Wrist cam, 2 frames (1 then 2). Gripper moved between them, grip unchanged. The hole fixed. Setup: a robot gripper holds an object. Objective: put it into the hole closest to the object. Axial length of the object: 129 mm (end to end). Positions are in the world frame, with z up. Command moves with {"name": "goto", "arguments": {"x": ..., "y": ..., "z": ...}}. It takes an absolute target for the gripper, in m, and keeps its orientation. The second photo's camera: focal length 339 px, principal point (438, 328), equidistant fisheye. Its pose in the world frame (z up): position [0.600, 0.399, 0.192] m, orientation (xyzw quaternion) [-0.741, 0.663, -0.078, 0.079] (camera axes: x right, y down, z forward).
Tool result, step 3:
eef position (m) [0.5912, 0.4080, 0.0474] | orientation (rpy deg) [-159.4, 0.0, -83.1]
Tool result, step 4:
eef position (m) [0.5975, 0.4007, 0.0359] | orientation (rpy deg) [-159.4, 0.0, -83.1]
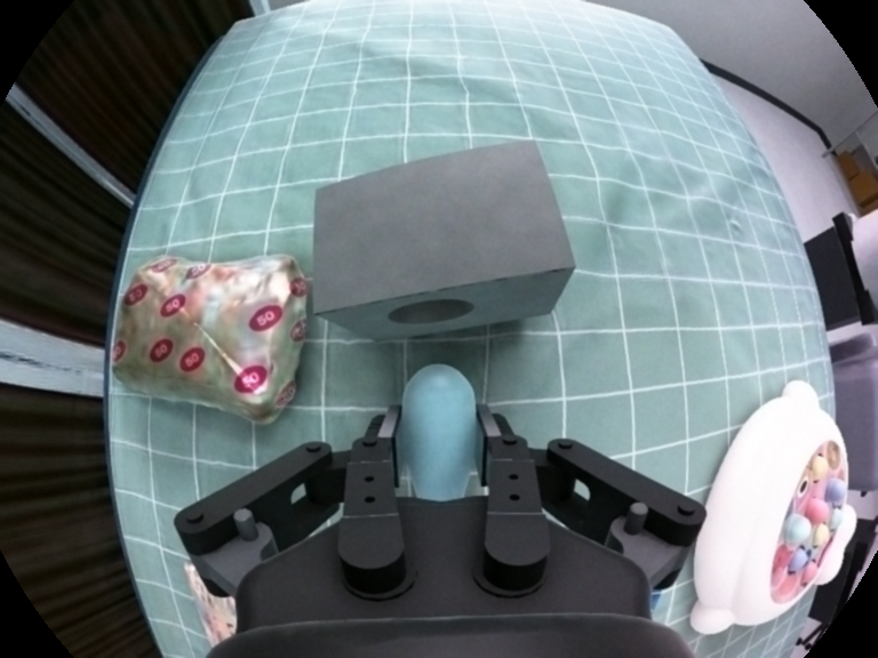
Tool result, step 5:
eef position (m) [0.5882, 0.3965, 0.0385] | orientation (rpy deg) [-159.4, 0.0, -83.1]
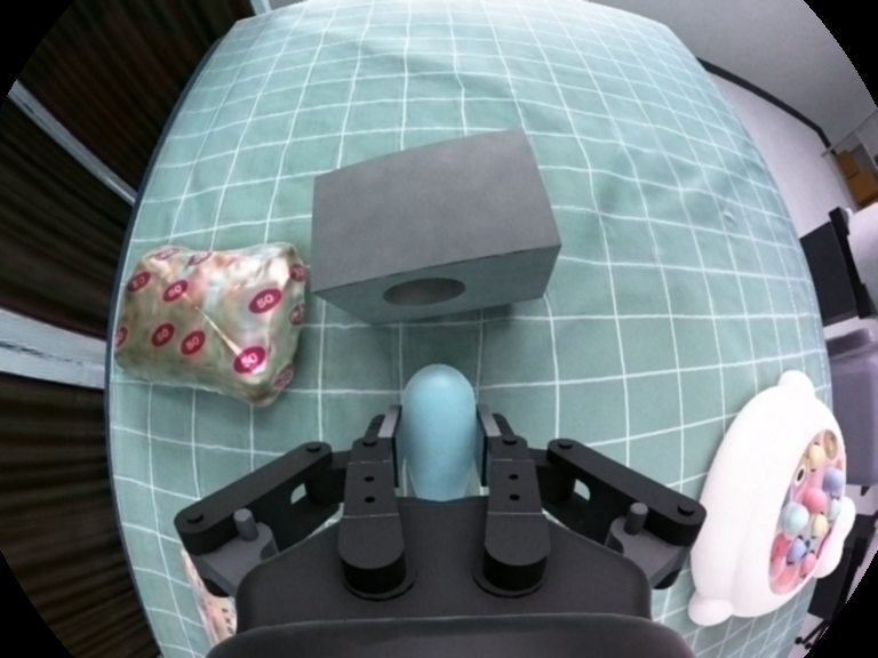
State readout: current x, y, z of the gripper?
[0.5882, 0.3965, 0.0385]
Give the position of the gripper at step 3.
[0.5912, 0.4080, 0.0474]
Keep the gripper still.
{"name": "goto", "arguments": {"x": 0.5882, "y": 0.3965, "z": 0.0385}}
